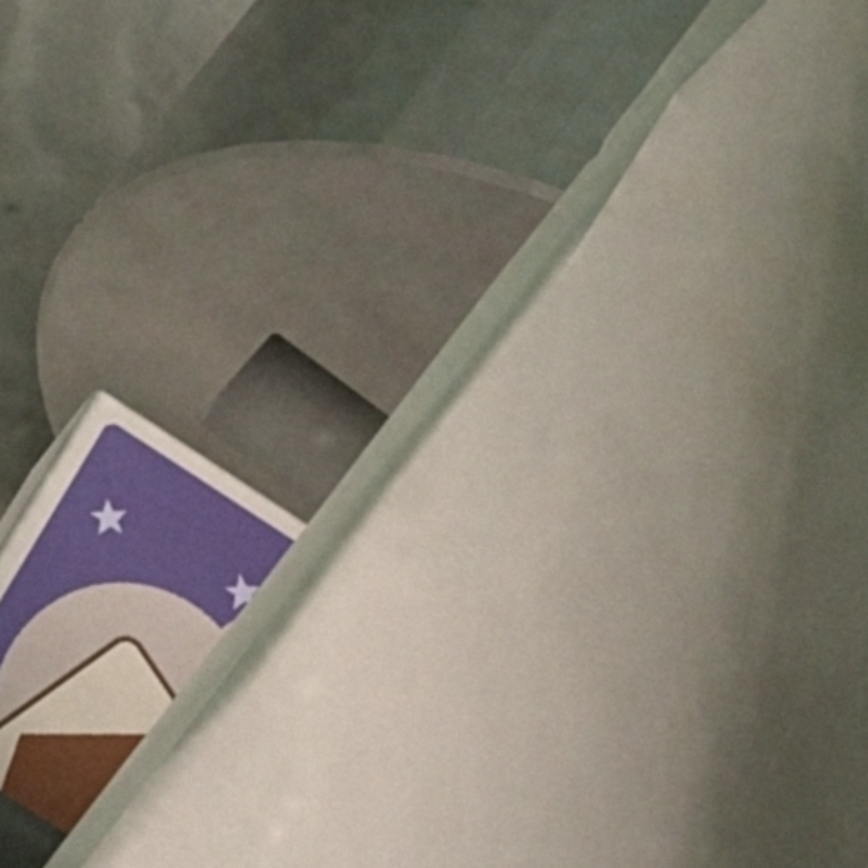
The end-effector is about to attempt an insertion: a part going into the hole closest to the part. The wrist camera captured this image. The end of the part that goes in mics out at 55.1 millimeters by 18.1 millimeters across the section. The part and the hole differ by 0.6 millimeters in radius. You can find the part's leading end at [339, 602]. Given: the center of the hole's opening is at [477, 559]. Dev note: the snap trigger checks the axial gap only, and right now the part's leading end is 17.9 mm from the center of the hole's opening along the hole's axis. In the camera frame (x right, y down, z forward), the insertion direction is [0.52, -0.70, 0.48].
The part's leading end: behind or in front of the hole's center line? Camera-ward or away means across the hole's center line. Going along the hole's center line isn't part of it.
In front
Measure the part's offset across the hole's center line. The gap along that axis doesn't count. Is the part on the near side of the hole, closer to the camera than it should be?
Yes
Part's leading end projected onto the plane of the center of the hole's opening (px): [430, 454]
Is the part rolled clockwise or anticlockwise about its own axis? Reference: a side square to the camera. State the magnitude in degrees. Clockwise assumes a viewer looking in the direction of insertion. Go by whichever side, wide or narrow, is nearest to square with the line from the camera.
13.4° clockwise
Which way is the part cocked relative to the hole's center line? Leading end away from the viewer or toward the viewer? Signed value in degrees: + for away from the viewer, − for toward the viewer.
-2.0
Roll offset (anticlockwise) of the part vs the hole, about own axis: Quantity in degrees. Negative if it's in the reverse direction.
-0.2
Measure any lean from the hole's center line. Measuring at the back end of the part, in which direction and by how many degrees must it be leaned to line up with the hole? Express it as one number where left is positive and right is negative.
+4.0°
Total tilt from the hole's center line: 4.5°
